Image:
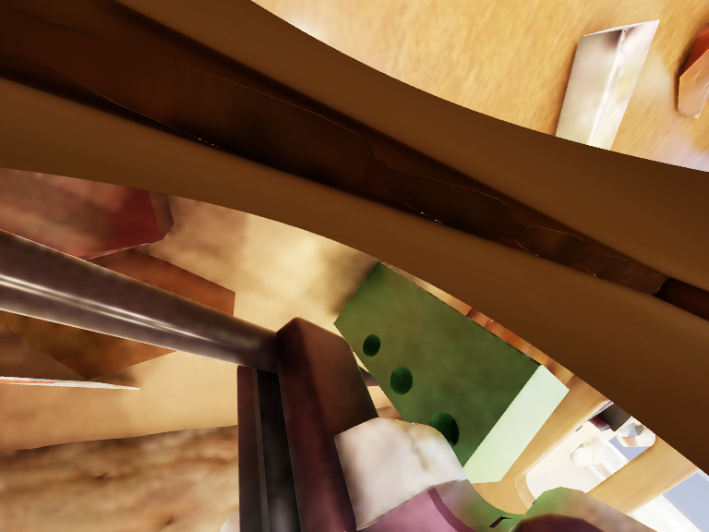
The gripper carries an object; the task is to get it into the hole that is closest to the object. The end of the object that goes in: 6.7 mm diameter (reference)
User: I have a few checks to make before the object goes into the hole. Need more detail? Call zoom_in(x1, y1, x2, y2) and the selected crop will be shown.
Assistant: zoom_in(350, 350, 450, 450)
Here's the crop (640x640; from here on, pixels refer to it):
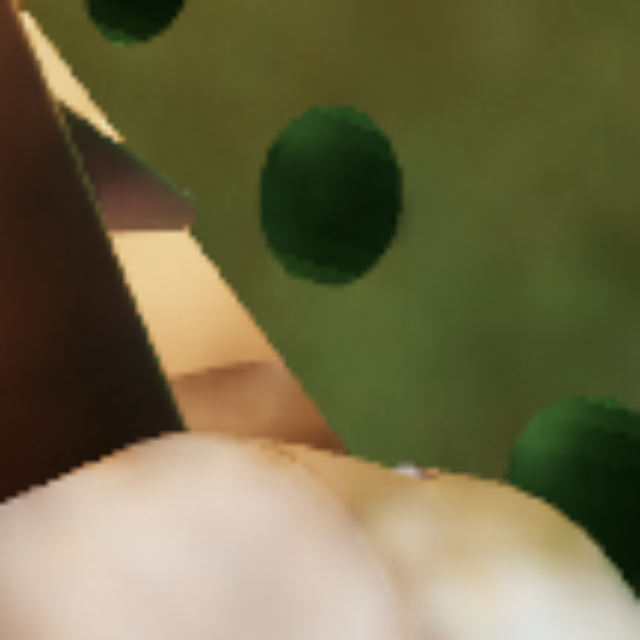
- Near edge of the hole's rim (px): (400, 216)
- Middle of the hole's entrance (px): (327, 193)
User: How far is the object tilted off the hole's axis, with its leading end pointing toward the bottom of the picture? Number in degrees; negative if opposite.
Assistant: 0
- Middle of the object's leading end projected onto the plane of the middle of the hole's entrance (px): (276, 240)
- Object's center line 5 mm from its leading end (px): (133, 196)
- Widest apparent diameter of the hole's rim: 185 px
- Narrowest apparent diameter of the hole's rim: 143 px
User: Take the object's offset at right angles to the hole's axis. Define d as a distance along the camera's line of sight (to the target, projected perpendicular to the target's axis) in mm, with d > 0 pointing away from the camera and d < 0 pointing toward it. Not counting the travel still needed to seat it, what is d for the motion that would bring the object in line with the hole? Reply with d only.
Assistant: -2.7
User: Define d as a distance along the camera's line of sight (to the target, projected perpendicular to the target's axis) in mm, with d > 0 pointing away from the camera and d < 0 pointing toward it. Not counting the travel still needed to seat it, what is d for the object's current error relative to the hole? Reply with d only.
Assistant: 2.7
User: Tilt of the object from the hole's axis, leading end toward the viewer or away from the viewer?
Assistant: Away
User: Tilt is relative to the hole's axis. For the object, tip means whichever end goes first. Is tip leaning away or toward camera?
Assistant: away
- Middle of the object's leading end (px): (181, 210)
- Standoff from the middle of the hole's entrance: 9.0 mm
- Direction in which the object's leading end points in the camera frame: [0.58, 0.46, 0.68]
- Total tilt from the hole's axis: 7°
